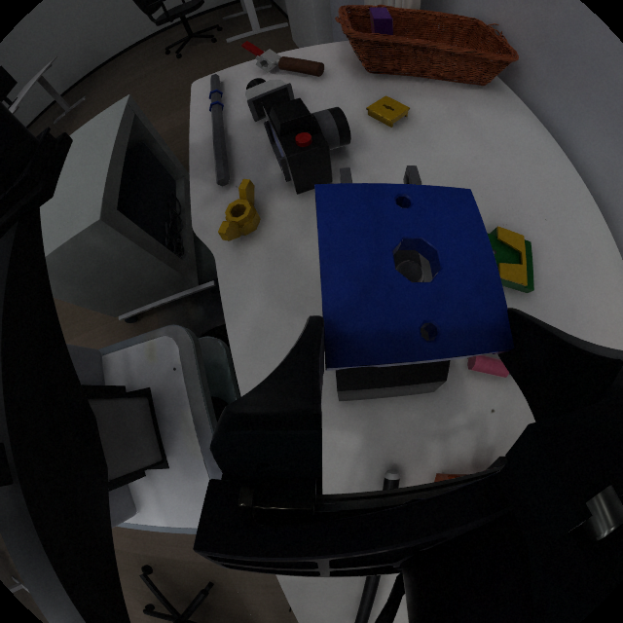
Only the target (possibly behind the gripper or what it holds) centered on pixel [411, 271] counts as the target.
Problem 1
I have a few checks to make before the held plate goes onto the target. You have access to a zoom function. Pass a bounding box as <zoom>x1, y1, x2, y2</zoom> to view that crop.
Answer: <zoom>330, 180, 580, 430</zoom>
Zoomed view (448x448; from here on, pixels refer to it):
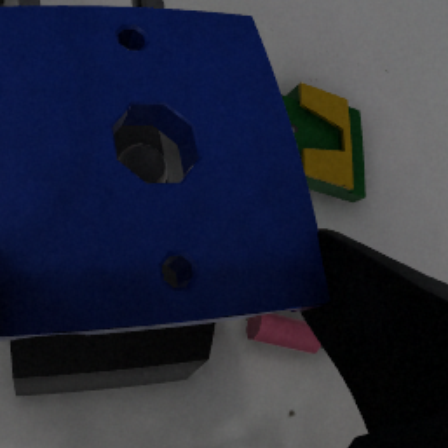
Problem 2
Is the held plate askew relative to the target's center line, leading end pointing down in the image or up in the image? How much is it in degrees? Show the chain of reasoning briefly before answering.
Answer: Leading end at [143, 161]
10 mm back along its center line: [154, 145]
If it were straight, that would be at [151, 147]
The difference has a component of 2.5 px up in the image
At about 3.66 px/mm, that's 2.5 / 3.66 = 0.7 mm
Its back end leans asin(0.7 / 10) = 4° that way, so its leading end points down in the image
Answer: Down, 4 degrees
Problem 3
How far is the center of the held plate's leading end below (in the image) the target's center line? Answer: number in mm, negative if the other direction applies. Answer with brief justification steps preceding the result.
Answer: Leading end at [143, 161], target at [145, 163]
Gap along the axis ≈ 11.2 mm
Pushed straight on, it lands at [135, 175]
Its miss has a component of 11.6 px down in the image
Scale that way ≈ 3.21 px/mm
Offset = 11.6 / 3.21 = 3.6 mm
Answer: 3.6
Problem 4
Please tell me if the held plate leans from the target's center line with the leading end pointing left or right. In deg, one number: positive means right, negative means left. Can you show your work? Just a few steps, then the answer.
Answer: Leading end at [143, 161]
10 mm back along its center line: [154, 145]
If it were straight, that would be at [151, 147]
The difference has a component of 2.9 px right
At about 3.72 px/mm, that's 2.9 / 3.72 = 0.8 mm
Its back end leans asin(0.8 / 10) = 5° that way, so its leading end points left
Answer: -5
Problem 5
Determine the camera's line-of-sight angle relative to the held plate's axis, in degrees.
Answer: 30 degrees
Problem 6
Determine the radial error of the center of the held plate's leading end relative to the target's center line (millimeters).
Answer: 5.1 mm
